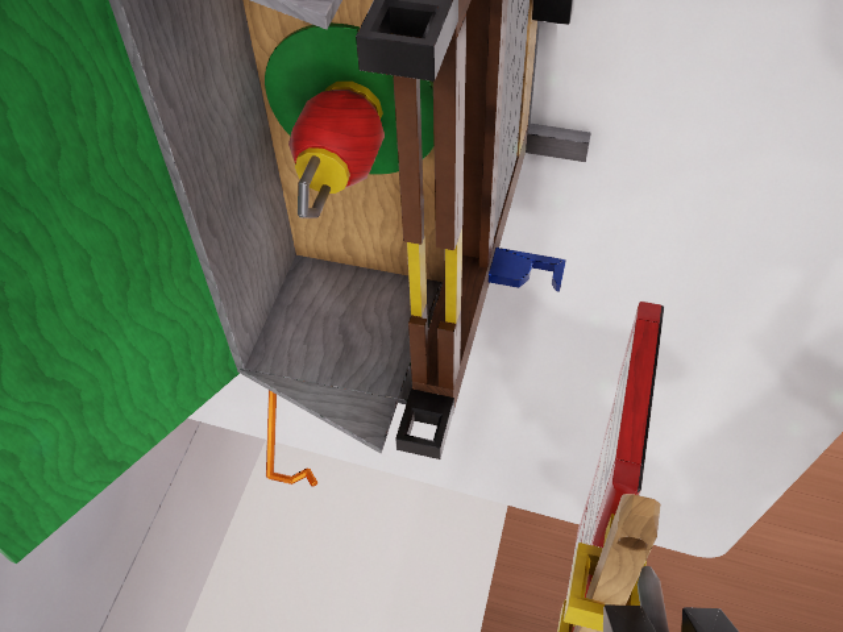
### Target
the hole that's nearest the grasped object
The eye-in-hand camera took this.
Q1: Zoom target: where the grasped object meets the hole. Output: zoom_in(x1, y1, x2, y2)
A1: zoom_in(580, 492, 720, 632)
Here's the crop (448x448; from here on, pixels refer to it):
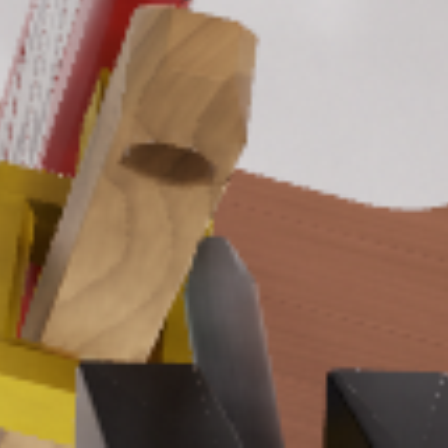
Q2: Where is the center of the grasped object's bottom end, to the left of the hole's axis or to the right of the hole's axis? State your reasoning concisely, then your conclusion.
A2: Leading end at (211, 240), hole at (169, 164)
Gap along the axis ≈ 3.3 mm
Pushed straight in, it lands at (216, 197)
Its miss has a component of 50.7 px to the right
Scale that way ≈ 14.03 px/mm
Offset = 50.7 / 14.03 = 3.6 mm
Answer: Right
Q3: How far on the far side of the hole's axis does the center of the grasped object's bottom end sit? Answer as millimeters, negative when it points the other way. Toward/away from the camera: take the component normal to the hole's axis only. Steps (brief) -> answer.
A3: Leading end at (211, 240), hole at (169, 164)
Gap along the axis ≈ 3.3 mm
Pushed straight in, it lands at (216, 197)
Its miss has a component of 24.6 px further from the camera
Scale that way ≈ 5.7 px/mm
Offset = 24.6 / 5.7 = 4.3 mm
Answer: 4.3
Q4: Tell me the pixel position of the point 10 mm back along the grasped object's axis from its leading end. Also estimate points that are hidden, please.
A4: (232, 368)
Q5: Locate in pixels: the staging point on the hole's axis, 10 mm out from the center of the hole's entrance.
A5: (153, 294)
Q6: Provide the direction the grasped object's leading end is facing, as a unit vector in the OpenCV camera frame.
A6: [0.04, -0.70, 0.71]
